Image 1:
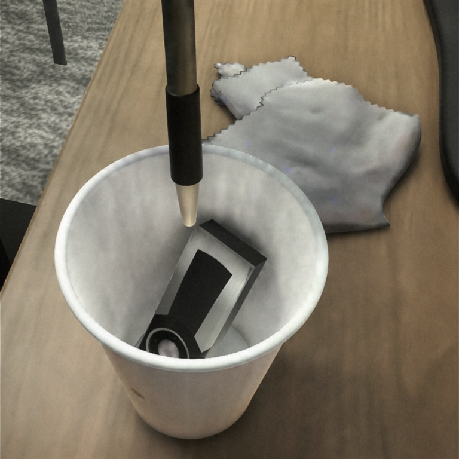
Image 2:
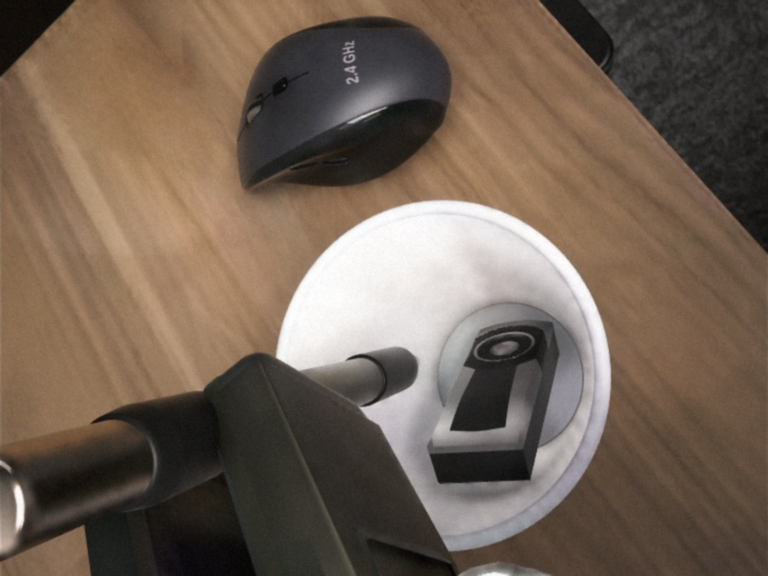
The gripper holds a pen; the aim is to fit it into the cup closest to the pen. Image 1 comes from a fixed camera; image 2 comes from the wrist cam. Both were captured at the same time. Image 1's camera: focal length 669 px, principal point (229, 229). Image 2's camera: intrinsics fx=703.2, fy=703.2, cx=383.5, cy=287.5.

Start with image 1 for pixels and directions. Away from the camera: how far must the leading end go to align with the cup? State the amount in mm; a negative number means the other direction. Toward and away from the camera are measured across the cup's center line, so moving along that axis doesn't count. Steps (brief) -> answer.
Image 1: leading end at (189, 222), cup at (192, 241)
Image 2: leading end at (412, 363), cup at (426, 369)
Let g be the gap along the axis, d the offset away from image 1's camera, and s the offset to the right in image 1
s ≈ -1.2 mm
In image 1 it looks 6.1 mm out along the axis: 0.57 g + 0.82 d = 6.1
In image 2 it looks 3.4 mm out along the axis: 0.32 g - 0.72 d + 0.62 s = 3.4
Solving: g = 11.6 mm, d = -0.6 mm
=> 0.6
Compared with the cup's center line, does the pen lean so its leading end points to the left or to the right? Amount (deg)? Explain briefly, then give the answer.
Leading end at (189, 222)
50 mm back along its center line: (182, 82)
If it were straight, that would be at (190, 104)
The difference has a component of 8.8 px to the left
At about 3.91 px/mm, that's 8.8 / 3.91 = 2.3 mm
Its tail end leans asin(2.3 / 50) = 3° that way, so its leading end points to the right
=> Right, 3 degrees
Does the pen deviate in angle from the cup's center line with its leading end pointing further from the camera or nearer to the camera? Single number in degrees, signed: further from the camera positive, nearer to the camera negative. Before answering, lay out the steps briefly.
If it were straight, the pen would be seen about 36° from end-on
It's seen about 47° from end-on
Its tail end leans 47 - 36 = 11° further from the camera, so its leading end points nearer to the camera
=> -11
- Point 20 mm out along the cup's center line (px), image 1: (193, 204)
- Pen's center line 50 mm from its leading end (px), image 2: (358, 381)
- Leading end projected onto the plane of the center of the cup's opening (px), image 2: (427, 364)
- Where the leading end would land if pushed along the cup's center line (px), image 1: (189, 243)
